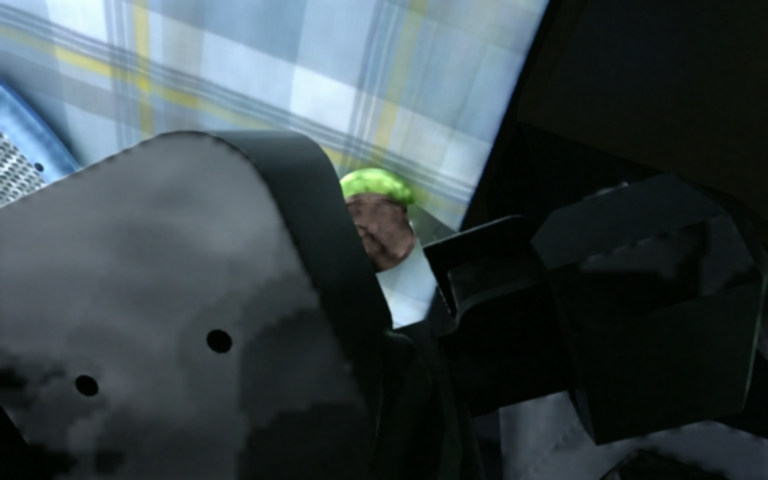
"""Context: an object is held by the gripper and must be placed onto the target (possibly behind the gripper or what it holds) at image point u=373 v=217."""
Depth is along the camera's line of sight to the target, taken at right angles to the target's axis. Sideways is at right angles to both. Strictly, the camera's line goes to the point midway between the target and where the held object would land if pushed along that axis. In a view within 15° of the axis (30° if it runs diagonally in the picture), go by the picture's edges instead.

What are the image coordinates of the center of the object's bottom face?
(368, 231)
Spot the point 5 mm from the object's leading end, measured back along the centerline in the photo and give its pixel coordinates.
(368, 237)
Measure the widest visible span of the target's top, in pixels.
94 px
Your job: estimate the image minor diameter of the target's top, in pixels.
81 px
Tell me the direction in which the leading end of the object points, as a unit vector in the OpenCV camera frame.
[-0.01, -0.53, 0.85]
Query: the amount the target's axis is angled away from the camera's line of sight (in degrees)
31°
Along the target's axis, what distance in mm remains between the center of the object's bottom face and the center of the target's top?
6.2 mm
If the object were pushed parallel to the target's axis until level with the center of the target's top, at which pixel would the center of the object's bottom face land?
(371, 225)
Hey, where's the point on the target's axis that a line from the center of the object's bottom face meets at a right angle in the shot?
(370, 224)
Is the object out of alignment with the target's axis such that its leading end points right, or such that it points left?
left
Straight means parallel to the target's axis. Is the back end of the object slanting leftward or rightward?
It slants rightward.
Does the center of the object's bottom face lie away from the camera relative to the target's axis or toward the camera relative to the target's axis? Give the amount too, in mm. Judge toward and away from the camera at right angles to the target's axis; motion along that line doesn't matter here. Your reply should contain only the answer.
away, 4.0 mm
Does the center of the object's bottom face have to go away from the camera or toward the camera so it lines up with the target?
toward
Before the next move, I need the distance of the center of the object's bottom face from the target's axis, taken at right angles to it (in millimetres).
4.1 mm
